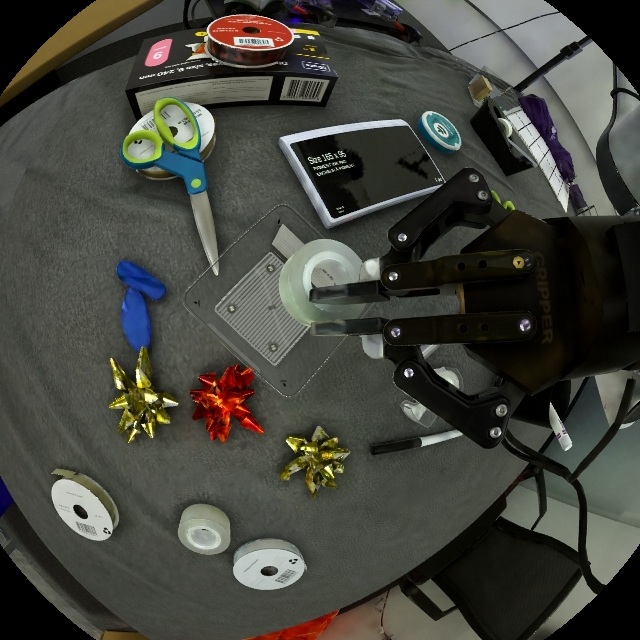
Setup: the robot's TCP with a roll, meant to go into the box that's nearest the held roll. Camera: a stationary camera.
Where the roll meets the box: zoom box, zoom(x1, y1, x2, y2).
zoom(90, 110, 470, 490)
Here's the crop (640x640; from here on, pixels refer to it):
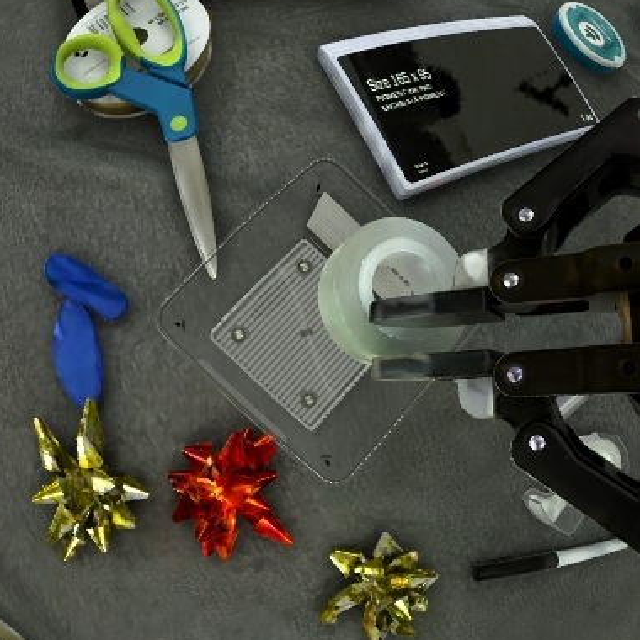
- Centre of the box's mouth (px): [329, 313]
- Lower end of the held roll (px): [384, 299]
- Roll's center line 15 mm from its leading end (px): [401, 291]
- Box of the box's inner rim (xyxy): [152, 154, 485, 488]
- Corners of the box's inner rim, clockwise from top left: [152, 318], [325, 154], [485, 312], [337, 488]
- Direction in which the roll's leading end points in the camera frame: [-0.42, 0.08, 0.90]
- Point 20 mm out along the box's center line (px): [338, 305]

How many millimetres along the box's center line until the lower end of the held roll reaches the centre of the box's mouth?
Hard to tell from nearly end-on: roughly 0 to 8 mm. A look from the side would settle it.
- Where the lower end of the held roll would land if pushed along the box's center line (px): [380, 301]

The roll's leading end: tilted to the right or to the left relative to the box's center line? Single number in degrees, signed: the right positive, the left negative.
-8

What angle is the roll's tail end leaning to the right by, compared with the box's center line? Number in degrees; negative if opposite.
+8

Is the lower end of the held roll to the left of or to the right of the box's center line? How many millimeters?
Right, 20.4 mm

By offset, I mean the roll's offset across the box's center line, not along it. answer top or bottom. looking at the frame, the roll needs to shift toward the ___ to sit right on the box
bottom
